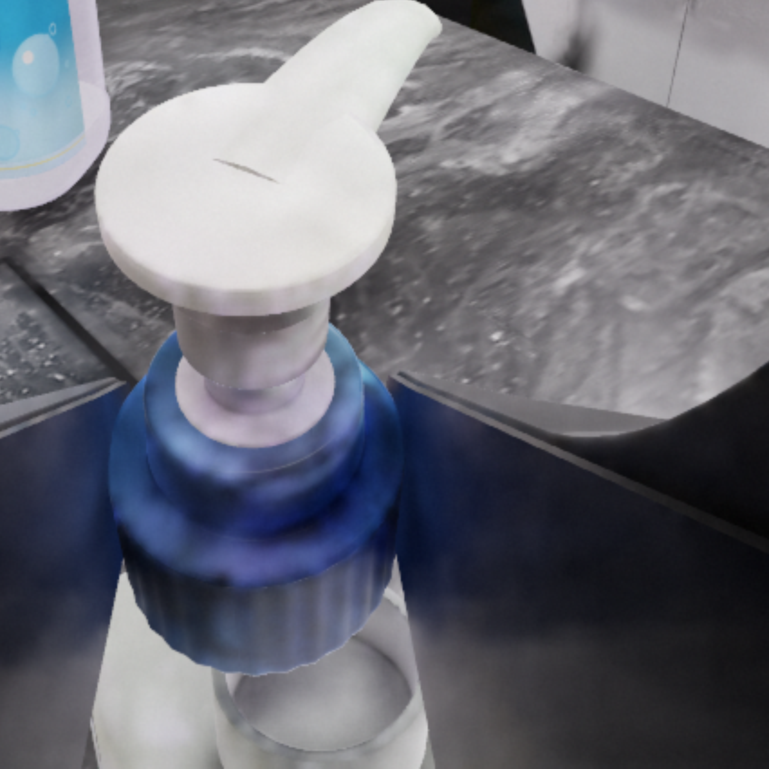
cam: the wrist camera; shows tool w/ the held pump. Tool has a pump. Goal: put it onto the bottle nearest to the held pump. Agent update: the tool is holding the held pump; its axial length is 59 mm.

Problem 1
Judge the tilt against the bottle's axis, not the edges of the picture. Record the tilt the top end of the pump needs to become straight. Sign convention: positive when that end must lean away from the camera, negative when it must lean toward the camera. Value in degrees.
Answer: 13.7°

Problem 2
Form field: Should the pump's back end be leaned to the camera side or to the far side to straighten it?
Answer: The back end should be leaned 13.7° to the far side.

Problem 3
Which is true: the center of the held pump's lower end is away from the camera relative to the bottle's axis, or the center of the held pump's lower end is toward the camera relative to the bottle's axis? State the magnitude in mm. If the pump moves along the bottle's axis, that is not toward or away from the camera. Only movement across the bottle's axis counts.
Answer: away, 3 mm

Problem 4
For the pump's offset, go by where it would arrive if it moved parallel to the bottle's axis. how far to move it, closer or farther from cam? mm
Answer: closer, 3 mm

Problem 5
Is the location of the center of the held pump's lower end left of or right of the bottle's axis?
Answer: left

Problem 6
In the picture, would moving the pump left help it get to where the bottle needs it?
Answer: No

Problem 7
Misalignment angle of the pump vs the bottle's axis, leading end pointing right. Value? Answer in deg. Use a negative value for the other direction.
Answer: -0.3

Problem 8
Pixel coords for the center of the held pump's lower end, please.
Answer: [263, 543]

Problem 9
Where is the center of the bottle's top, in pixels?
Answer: [322, 656]

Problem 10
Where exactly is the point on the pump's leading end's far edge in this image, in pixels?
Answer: [264, 429]

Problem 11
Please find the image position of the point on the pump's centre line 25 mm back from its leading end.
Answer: [258, 417]

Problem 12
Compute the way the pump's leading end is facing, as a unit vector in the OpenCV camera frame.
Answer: [-0.05, 0.72, 0.69]

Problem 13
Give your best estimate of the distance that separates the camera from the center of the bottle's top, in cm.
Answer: 13.7 cm

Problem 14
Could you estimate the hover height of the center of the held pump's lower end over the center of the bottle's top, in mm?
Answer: 16 mm

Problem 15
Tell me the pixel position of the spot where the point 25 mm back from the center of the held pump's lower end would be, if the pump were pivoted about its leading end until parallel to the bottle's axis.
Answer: [258, 372]

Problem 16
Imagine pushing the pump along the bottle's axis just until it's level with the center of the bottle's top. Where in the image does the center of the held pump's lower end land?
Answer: [266, 634]
